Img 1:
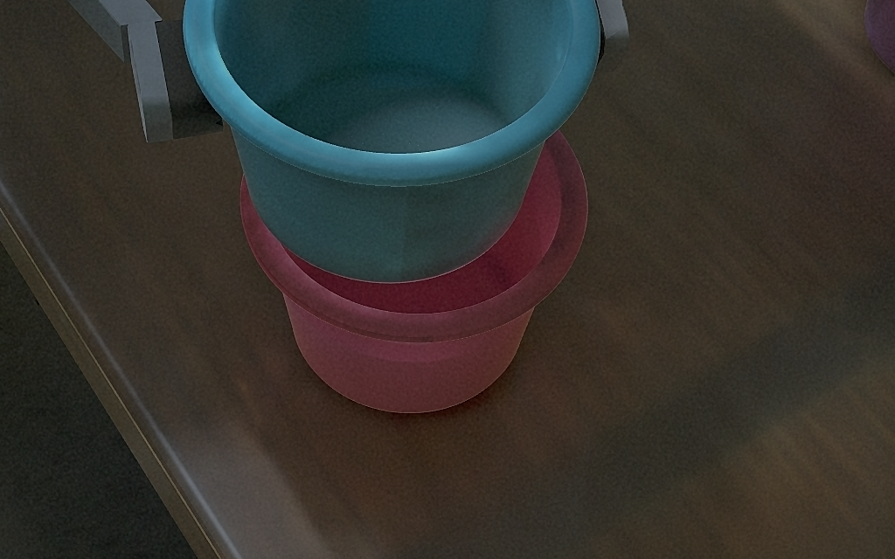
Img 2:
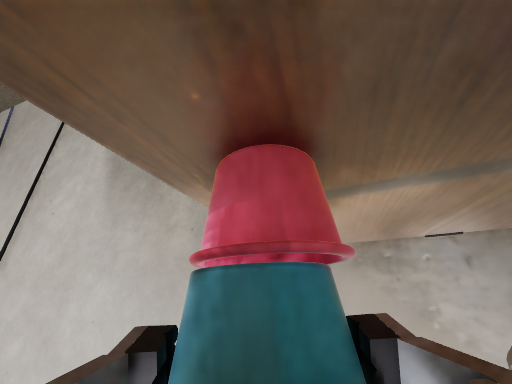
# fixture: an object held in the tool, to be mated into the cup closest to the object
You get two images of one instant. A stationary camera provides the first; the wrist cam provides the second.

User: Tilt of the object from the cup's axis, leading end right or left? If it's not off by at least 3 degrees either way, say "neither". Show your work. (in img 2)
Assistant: Leading end at [260, 269]
30 mm back along its center line: [264, 356]
If it were straight, that would be at [264, 356]
The difference has a component of 0.4 px right
At about 2.75 px/mm, that's 0.4 / 2.75 = 0.1 mm
Its rear end leans asin(0.1 / 30) = 0° that way
Final answer: neither

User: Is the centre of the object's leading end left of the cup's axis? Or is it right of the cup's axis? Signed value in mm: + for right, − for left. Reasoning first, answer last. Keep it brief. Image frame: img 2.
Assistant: Leading end at [260, 269], cup at [270, 263]
Gap along the axis ≈ 2.4 mm
Pushed straight in, it lands at [260, 263]
Its miss has a component of 10.8 px left
Scale that way ≈ 2.29 px/mm
Offset = 10.8 / 2.29 = 4.7 mm
Final answer: -4.7

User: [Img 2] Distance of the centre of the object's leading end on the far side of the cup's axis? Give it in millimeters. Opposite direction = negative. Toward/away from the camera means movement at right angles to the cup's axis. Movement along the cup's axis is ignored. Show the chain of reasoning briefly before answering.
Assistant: Img 2: leading end at [260, 269], cup at [270, 263]
Img 1: leading end at [386, 171], cup at [414, 189]
Let g be the gap along the axis, d the offset away from img 2's camera, and s the offset to the right in img 2
s ≈ -4.7 mm
In img 2 it looks 1.9 mm out along the axis: 1.0 g + 0.1 d = 1.9
In img 1 it looks 3.4 mm out along the axis: 0.62 g - 0.75 d + 0.26 s = 3.4
Solving: g = 2.3 mm, d = -4.2 mm
Final answer: -4.2

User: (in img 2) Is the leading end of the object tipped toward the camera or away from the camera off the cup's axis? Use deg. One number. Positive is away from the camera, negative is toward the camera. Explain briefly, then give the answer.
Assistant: Leading end at [260, 269]
30 mm back along its center line: [264, 356]
If it were straight, that would be at [264, 356]
The difference has a component of 0.1 px away from the camera
At about 0.83 px/mm, that's 0.1 / 0.83 = 0.1 mm
Its rear end leans asin(0.1 / 30) = 0° that way
Final answer: 0

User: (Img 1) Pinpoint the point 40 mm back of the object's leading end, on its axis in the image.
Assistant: [392, 35]

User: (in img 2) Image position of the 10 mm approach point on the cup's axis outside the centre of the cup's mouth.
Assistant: [272, 288]

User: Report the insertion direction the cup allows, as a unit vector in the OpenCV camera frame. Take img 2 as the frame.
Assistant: [-0.04, -0.91, 0.42]

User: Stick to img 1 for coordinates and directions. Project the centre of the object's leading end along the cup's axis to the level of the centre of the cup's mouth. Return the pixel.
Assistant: [386, 178]

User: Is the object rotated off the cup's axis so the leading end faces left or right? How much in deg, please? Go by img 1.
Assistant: 0 degrees

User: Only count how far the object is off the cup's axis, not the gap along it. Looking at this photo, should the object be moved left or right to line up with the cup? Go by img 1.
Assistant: It should be moved right.
